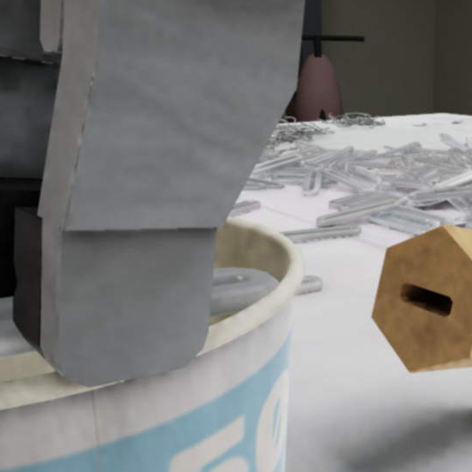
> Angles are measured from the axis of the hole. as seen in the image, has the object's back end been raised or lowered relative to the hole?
it's been lowered.
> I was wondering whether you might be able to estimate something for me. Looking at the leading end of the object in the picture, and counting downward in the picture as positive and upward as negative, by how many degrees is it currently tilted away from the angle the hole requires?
-11°
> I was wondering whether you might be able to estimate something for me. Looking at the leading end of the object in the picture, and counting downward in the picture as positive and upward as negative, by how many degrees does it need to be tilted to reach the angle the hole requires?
+11°
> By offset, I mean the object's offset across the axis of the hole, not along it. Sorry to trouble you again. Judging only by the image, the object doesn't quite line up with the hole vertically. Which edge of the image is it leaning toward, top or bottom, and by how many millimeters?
Top, 2.0 mm
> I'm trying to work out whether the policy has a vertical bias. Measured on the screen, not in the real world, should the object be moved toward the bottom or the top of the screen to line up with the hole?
Bottom
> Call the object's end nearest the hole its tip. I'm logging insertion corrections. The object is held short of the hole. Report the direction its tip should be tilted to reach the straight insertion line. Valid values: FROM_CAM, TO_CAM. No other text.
FROM_CAM
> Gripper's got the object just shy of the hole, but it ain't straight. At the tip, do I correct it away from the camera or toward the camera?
Away
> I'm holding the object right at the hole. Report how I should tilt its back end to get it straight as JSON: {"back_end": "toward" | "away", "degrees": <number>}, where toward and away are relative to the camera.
{"back_end": "toward", "degrees": 4}
